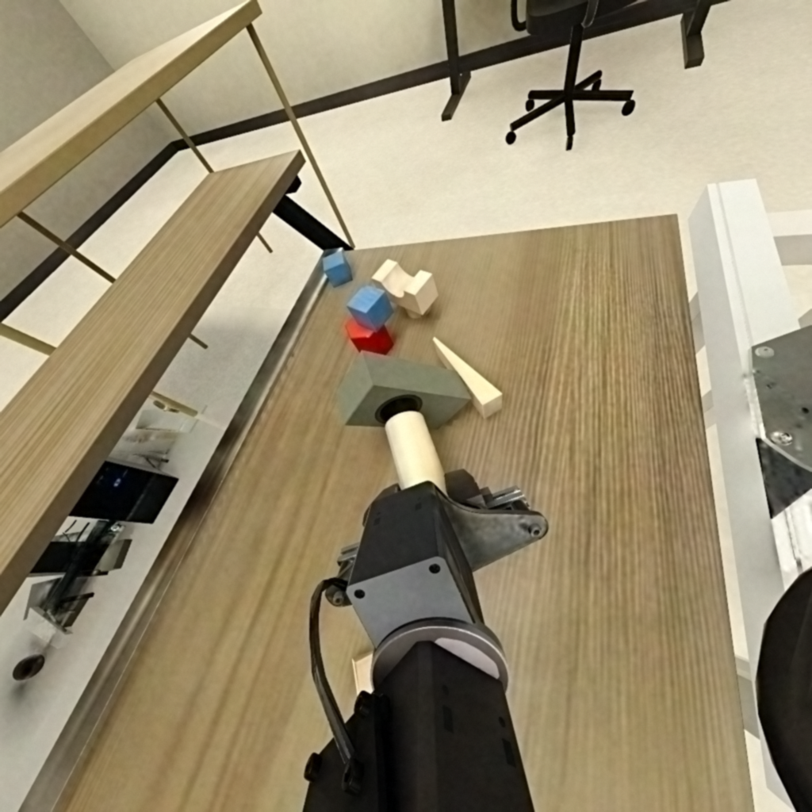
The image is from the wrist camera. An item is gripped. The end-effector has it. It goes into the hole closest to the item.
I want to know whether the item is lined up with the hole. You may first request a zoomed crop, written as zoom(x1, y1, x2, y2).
zoom(350, 370, 470, 490)
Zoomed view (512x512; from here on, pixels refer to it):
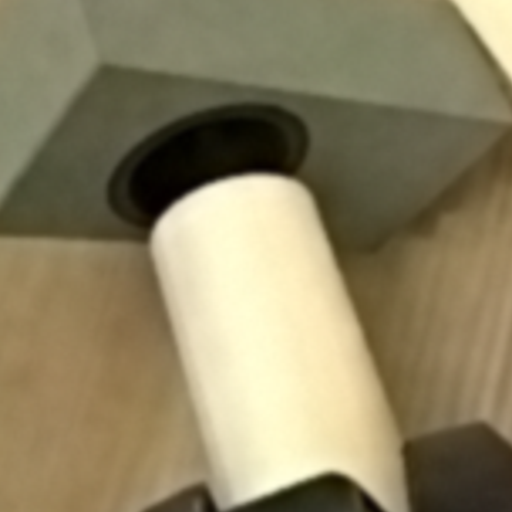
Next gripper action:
Tilt the item's back end 2° to the right and 2° further from the camera, pivoting on its leading end. Then slide it straight in.
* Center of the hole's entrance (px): (210, 170)
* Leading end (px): (231, 222)
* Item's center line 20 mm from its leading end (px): (263, 322)
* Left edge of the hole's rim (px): (129, 200)
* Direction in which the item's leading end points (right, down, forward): [-0.26, -0.80, 0.54]
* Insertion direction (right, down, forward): [-0.31, -0.80, 0.51]
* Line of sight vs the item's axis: 60°
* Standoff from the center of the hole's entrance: 11 mm
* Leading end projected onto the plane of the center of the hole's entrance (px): (212, 169)
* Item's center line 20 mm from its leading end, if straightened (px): (268, 322)
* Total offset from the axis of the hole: 0 mm
